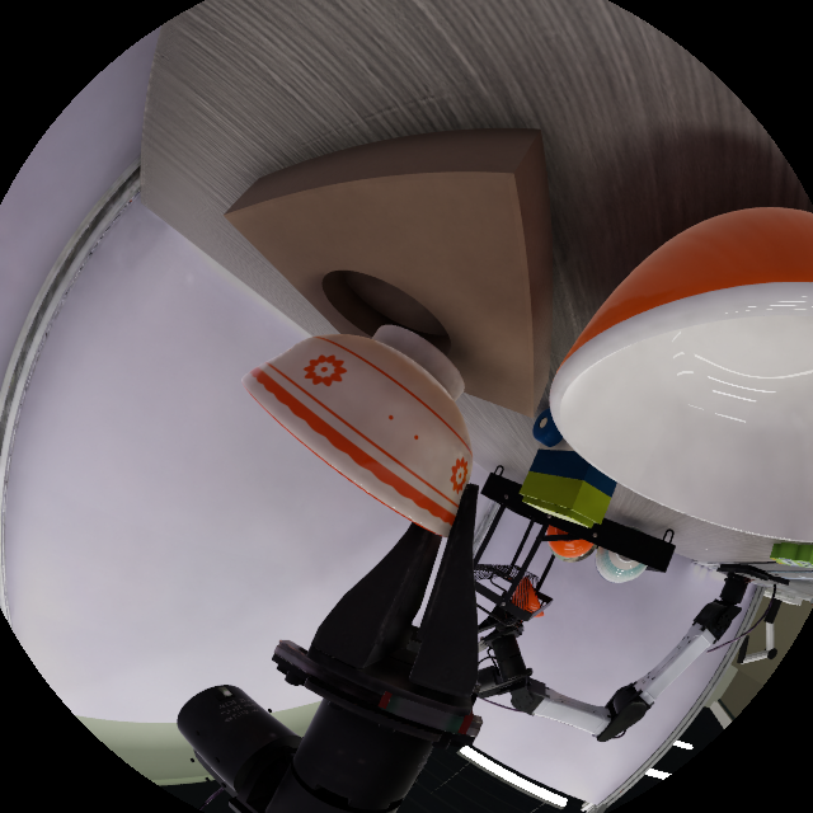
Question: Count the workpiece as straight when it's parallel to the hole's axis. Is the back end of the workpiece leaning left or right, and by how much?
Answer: Left, 8°

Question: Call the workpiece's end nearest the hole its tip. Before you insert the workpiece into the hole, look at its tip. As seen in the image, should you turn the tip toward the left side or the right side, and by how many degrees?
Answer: The left side, 8 degrees

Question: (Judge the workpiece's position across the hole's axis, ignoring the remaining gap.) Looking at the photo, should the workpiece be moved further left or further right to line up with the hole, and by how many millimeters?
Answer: Further left, 25 mm
